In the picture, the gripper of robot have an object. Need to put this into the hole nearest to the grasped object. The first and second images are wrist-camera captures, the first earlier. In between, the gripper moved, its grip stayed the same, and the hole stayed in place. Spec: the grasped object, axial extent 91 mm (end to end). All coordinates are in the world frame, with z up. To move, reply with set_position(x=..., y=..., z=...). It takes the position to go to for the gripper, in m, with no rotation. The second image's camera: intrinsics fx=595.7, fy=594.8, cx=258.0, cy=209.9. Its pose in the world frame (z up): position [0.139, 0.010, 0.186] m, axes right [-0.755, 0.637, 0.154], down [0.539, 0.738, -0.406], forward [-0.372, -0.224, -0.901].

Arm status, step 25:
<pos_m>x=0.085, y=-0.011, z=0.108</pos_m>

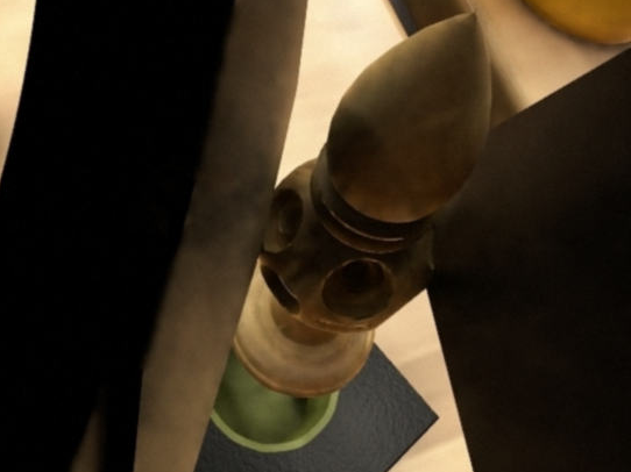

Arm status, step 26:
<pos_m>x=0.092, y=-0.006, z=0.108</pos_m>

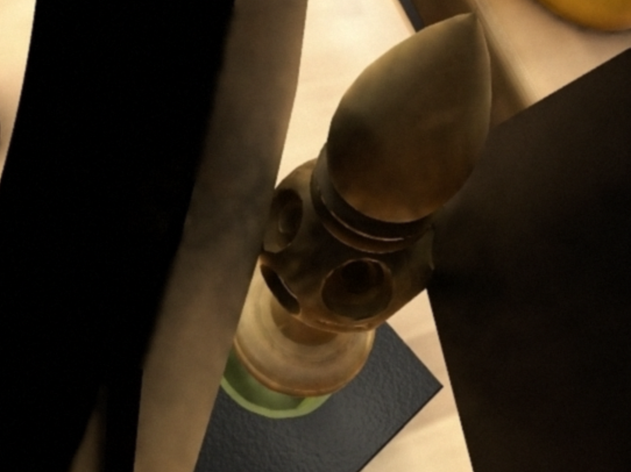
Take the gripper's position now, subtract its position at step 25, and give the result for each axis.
x=0.007, y=0.005, z=0.000
